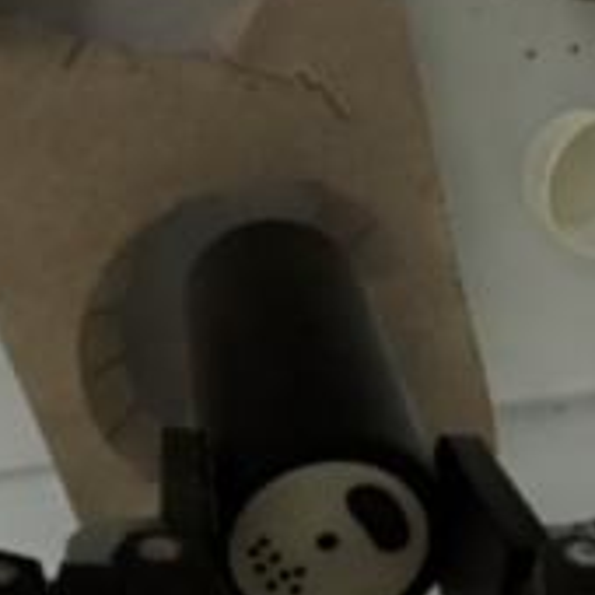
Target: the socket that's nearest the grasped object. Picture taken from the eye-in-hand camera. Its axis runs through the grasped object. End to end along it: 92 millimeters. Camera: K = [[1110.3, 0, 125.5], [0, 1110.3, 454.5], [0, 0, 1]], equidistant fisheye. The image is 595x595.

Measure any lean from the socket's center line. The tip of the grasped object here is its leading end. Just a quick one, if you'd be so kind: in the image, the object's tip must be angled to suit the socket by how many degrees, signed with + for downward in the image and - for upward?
+3°

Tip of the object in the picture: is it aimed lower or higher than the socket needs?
higher

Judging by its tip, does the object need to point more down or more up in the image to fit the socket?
down

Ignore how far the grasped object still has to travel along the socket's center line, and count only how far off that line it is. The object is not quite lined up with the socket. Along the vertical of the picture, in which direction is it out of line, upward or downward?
Upward

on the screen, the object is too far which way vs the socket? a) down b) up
b

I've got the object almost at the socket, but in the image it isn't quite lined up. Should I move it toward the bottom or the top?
bottom

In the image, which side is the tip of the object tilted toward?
Right

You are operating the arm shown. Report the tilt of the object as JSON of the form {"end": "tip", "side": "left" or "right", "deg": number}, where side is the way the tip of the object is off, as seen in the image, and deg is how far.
{"end": "tip", "side": "right", "deg": 10}
